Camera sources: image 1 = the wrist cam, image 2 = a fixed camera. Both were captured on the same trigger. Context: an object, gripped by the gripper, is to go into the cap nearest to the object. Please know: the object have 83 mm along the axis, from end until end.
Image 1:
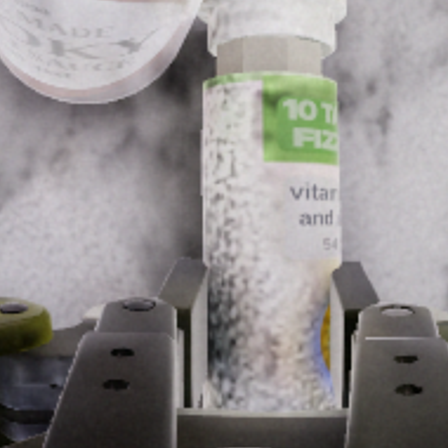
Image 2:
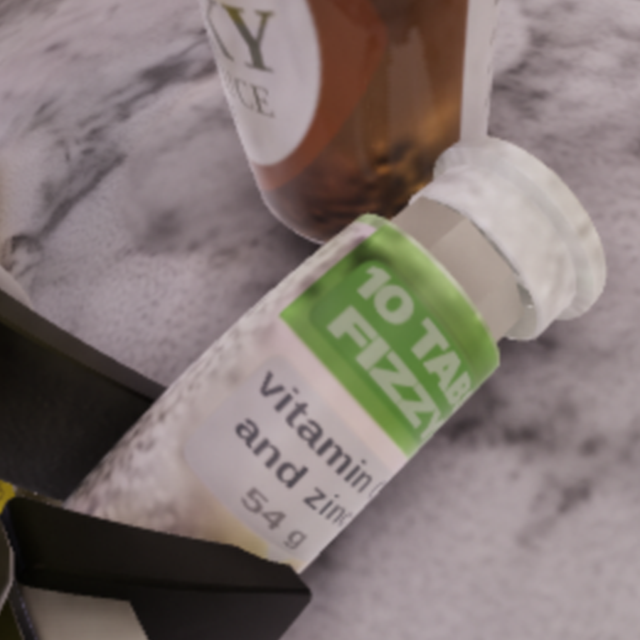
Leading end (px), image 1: [270, 48]
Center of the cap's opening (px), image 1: [271, 50]
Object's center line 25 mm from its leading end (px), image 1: [270, 162]
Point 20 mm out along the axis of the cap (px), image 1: [271, 139]
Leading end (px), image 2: [464, 261]
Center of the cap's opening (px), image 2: [469, 272]
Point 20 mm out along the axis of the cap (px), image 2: [372, 361]
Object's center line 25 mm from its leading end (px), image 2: [338, 377]
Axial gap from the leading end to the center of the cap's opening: 0.2 mm
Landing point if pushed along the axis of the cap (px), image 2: [464, 260]
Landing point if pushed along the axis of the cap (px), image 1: [270, 47]

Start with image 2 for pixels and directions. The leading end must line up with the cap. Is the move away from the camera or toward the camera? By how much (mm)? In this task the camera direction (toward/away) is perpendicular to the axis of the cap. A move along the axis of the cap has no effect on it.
1.9 mm away

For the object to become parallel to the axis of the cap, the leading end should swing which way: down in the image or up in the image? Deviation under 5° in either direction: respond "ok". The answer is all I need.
ok

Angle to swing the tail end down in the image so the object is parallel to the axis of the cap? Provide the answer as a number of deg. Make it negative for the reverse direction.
0
